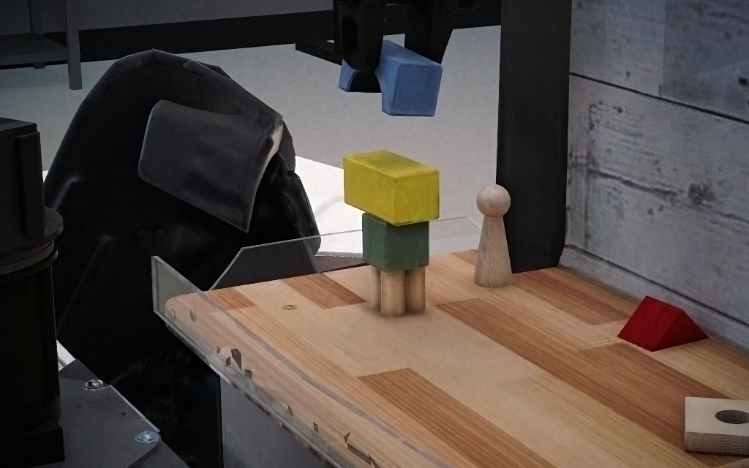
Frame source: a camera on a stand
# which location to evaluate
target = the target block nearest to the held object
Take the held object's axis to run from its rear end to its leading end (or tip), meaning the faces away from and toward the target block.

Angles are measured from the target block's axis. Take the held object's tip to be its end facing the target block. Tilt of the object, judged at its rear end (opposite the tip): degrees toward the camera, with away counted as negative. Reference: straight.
2°
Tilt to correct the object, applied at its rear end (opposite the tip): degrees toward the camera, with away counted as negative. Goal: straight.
-2°
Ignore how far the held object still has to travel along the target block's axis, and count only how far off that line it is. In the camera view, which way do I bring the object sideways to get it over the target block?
To the right
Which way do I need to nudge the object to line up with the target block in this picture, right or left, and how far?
Right, 2 mm
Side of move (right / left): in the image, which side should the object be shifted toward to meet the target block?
Right
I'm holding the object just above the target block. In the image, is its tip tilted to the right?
No
